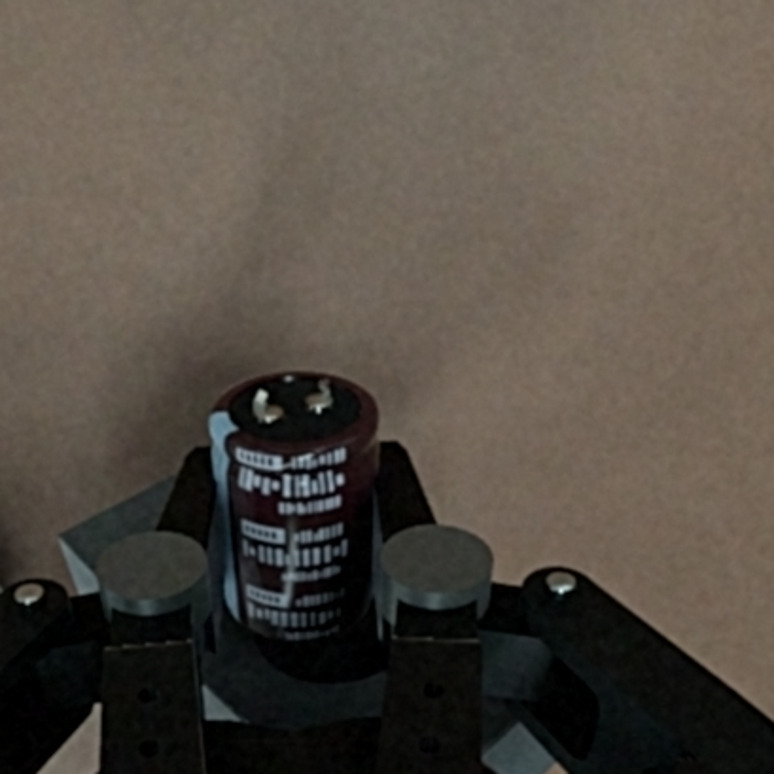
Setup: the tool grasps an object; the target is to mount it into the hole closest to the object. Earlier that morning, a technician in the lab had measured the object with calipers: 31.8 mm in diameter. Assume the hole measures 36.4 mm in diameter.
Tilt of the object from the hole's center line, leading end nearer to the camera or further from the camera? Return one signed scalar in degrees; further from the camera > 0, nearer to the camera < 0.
-0.1

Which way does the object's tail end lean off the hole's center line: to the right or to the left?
Right

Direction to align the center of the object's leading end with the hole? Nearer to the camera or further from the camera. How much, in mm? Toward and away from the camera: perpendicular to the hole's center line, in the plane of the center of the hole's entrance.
5 mm nearer

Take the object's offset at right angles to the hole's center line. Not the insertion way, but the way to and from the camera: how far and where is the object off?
5 mm too far from the camera
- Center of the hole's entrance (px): [338, 619]
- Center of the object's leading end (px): [299, 592]
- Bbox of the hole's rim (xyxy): [254, 564, 423, 683]
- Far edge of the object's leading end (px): [293, 547]
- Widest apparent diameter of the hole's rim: 171 px
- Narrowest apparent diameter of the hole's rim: 117 px
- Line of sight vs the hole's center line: 45.4 deg
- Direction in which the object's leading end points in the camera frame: [0.05, 0.92, 0.40]
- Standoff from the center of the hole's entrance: 5 mm
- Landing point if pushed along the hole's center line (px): [302, 608]
